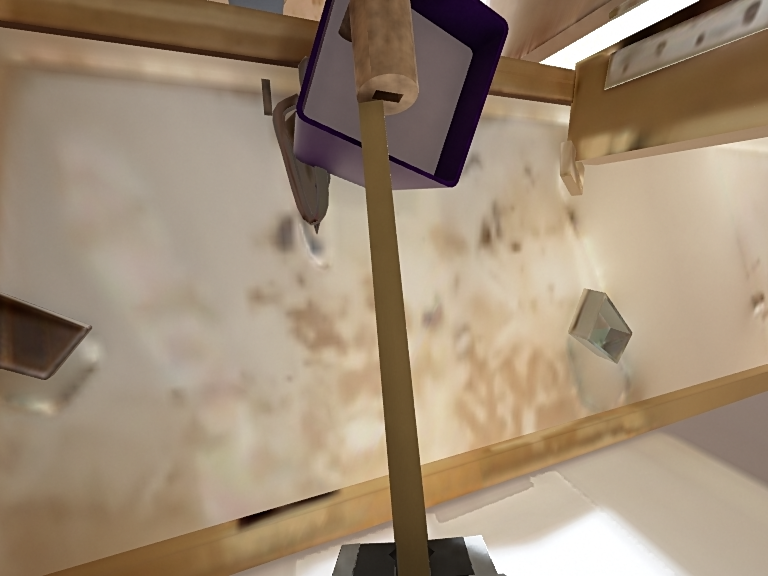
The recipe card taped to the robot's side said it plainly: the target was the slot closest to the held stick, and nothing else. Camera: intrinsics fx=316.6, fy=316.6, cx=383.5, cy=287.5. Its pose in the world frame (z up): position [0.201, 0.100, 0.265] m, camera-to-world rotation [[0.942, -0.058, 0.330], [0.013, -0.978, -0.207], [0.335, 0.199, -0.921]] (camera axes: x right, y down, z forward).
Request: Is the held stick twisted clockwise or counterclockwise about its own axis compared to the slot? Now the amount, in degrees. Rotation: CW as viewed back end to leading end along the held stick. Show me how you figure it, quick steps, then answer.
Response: Across its leading end, its midline runs from (358, 106) to (383, 102)
Matched to the slot, that would run from (359, 102) to (382, 106)
So it's rolled about 24° counterclockwise
Answer: counterclockwise, 24°

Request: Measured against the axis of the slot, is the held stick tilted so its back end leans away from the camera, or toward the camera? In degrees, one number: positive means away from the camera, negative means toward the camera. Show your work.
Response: Leading end at (370, 104)
50 mm back along its center line: (382, 230)
If it were straight, that would be at (382, 238)
The difference has a component of 5.4 px toward the camera
At about 0.69 px/mm, that's 5.4 / 0.69 = 7.8 mm
Its back end leans asin(7.8 / 50) = 9° that way, so its leading end points away from the camera
Answer: -9

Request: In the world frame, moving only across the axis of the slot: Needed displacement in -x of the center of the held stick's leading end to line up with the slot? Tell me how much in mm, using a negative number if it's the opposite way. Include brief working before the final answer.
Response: Move right ≈ 6.4 mm, along [0.93, 0.11, 0.35]
Move away from the camera ≈ 0.0 mm, along [0.37, -0.27, -0.89]
x: 6.4 × 0.93 + 0.0 × 0.37 = 6.0 mm
Answer: -6.0

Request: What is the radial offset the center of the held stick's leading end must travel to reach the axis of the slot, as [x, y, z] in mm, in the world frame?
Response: [6.0, 0.7, 2.2]

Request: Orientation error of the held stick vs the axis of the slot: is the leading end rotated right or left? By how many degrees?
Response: left, 1°

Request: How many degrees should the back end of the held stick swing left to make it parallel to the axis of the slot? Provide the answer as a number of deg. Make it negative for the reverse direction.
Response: 1

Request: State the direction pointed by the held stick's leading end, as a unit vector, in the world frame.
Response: [0.05, 0.90, -0.43]

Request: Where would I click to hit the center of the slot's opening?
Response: (387, 96)

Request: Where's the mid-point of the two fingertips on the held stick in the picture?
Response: (414, 566)

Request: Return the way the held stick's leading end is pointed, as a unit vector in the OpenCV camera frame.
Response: [-0.09, -0.97, 0.23]

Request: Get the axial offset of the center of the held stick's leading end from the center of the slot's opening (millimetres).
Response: 2.4 mm

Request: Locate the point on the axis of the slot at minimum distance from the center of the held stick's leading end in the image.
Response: (388, 102)

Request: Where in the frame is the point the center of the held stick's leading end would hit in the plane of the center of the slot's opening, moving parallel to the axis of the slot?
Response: (370, 98)
